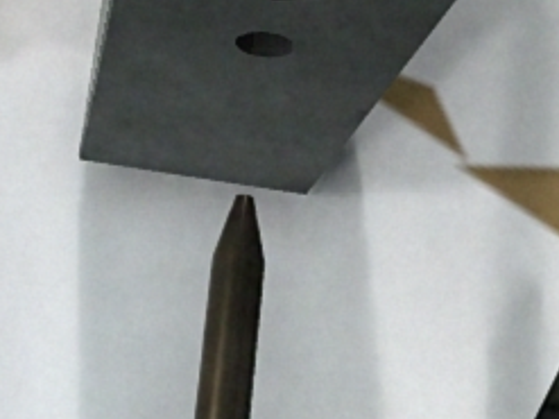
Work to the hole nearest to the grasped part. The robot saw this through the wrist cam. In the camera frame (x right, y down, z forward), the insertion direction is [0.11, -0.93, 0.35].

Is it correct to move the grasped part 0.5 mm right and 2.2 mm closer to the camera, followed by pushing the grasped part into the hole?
Not yet. Tilt the grasped part's tail end 3° closer to the camera, pivoting on its leading end. Then make that move, and slide it straight in.
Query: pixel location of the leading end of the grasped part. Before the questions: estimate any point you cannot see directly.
[244, 196]
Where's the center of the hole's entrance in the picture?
[265, 44]
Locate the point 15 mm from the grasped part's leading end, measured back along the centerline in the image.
[230, 336]
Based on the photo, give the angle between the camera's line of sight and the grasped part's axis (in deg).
75
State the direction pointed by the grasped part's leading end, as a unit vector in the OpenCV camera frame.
[0.11, -0.95, 0.30]
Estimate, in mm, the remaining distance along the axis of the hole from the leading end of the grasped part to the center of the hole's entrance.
16.9 mm
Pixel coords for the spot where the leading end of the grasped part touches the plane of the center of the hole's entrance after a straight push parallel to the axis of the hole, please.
[259, 52]
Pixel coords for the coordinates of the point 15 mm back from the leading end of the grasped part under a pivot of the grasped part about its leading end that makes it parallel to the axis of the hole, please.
[230, 335]
